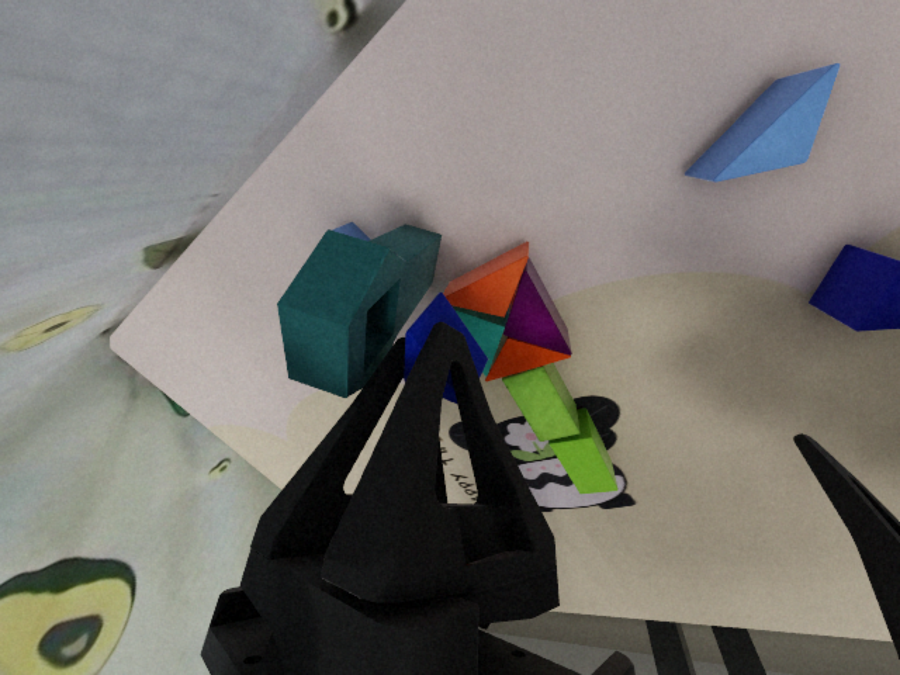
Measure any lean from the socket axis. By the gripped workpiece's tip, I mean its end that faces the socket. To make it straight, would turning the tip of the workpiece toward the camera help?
Yes
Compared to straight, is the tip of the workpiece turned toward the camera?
No
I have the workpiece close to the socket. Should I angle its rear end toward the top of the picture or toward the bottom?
Top
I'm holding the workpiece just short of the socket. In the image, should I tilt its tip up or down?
Down
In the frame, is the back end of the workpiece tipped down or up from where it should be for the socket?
down
